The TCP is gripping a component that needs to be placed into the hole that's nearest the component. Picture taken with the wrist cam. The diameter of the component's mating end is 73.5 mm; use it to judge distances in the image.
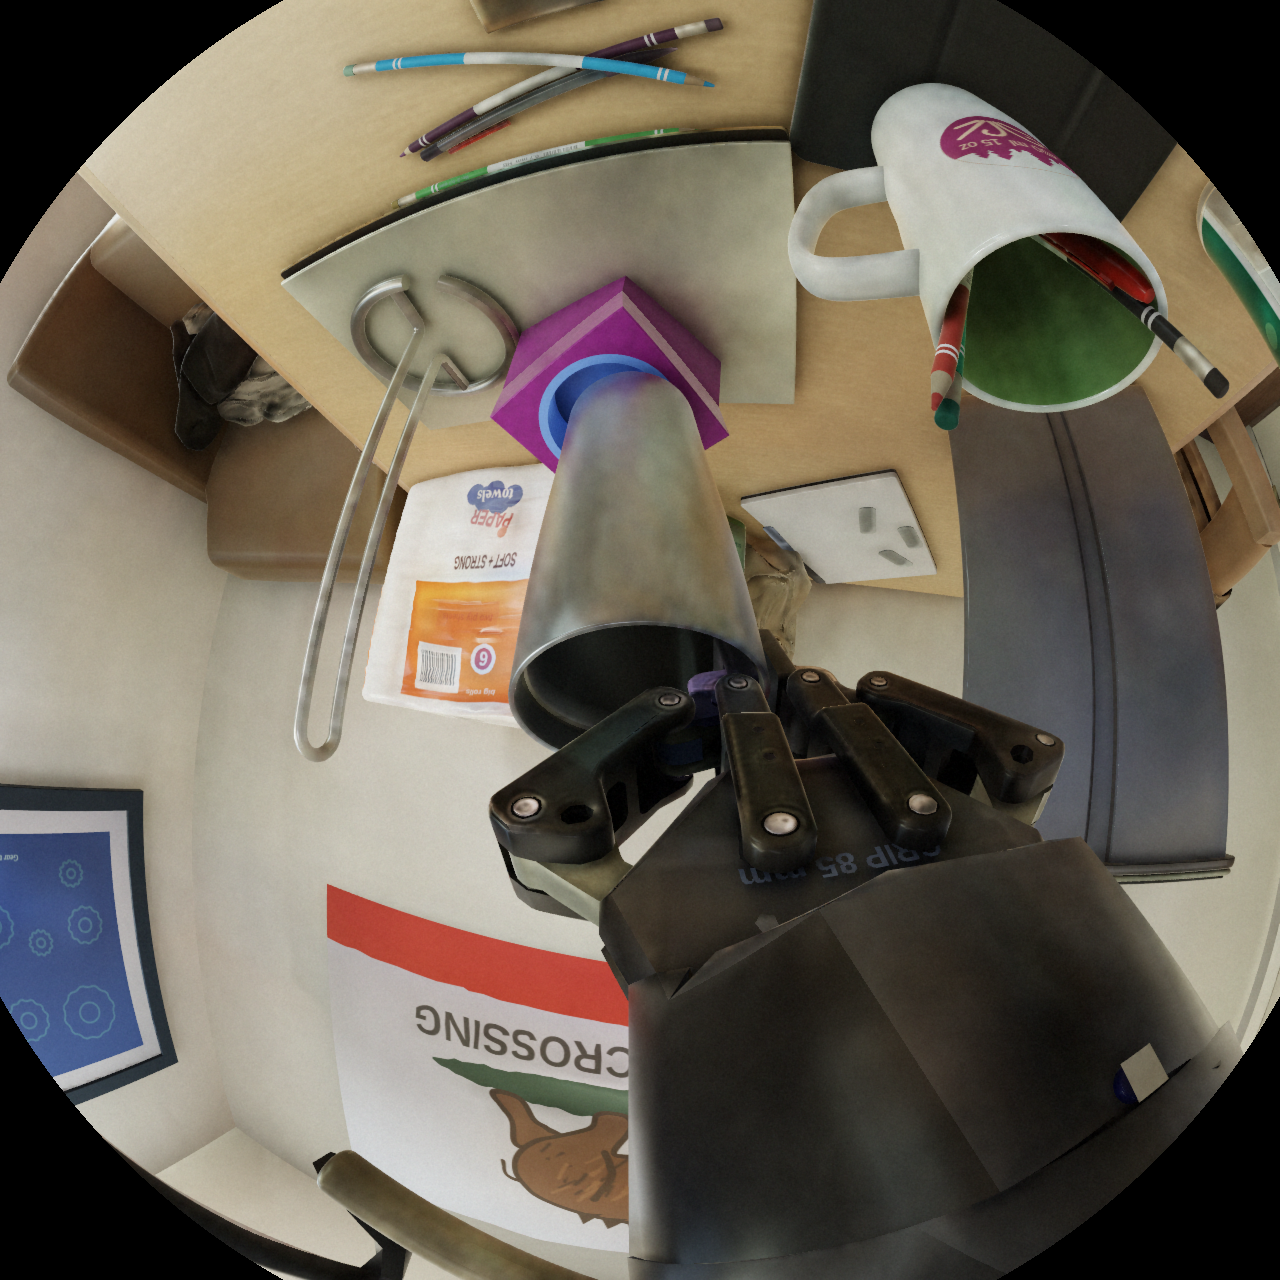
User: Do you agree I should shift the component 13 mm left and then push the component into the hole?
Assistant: Not yet. Swing the component's back end 2° away from the camera, pivoting on its leading end. Then make that move, and slide it straight in.
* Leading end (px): (631, 428)
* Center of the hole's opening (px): (609, 419)
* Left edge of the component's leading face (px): (569, 429)
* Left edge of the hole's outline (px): (547, 421)
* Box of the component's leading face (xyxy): [569, 370, 693, 480]
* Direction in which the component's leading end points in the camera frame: [-0.03, -0.76, 0.65]
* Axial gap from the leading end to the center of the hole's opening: 11 mm
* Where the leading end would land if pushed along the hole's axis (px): (631, 419)
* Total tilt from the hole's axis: 2°
